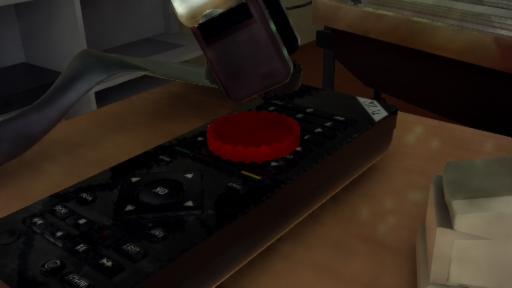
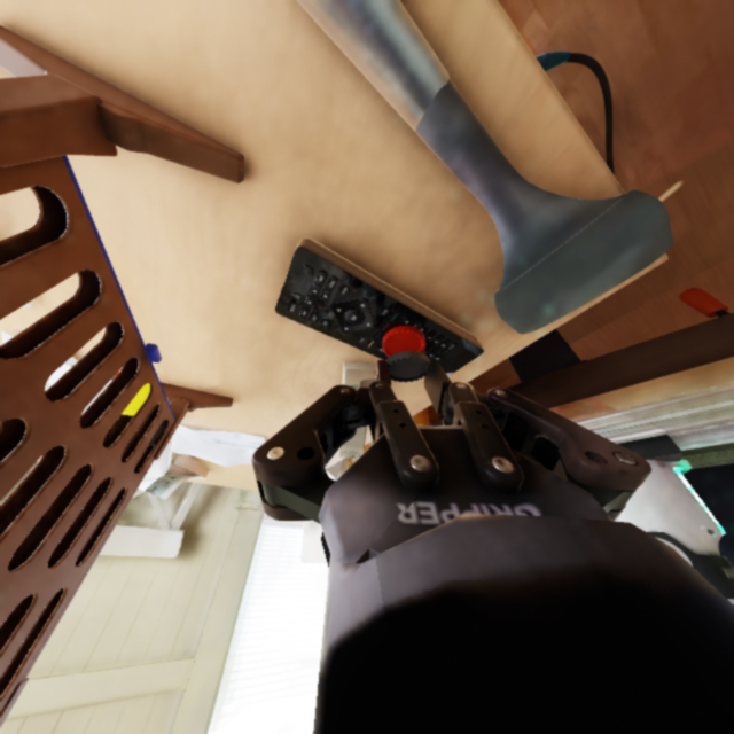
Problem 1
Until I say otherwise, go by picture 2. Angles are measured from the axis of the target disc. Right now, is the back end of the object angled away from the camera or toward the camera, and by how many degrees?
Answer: Away from the camera, 7 degrees
